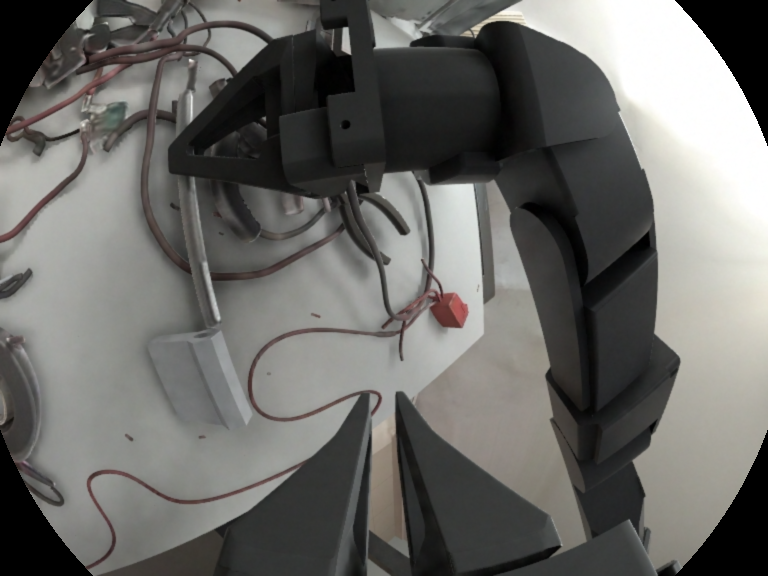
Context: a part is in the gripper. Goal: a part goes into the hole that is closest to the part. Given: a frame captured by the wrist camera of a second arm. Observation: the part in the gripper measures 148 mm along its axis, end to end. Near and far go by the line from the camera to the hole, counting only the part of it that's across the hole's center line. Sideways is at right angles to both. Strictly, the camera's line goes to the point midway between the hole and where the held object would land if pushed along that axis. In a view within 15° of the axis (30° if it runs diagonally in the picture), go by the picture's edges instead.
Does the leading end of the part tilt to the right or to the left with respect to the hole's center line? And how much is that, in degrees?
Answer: left, 1°
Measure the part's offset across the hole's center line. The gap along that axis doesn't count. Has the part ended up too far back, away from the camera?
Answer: Yes
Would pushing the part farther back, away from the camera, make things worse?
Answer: Yes
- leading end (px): (214, 327)
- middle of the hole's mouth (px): (203, 335)
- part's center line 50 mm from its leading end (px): (192, 231)
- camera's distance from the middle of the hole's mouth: 15.1 cm
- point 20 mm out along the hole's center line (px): (191, 296)
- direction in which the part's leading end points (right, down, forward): [0.12, 0.96, 0.25]
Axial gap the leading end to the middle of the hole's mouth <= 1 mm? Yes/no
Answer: yes
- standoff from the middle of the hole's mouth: 1 mm
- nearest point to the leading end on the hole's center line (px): (202, 333)
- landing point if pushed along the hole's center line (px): (214, 329)
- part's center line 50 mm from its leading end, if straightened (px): (191, 231)
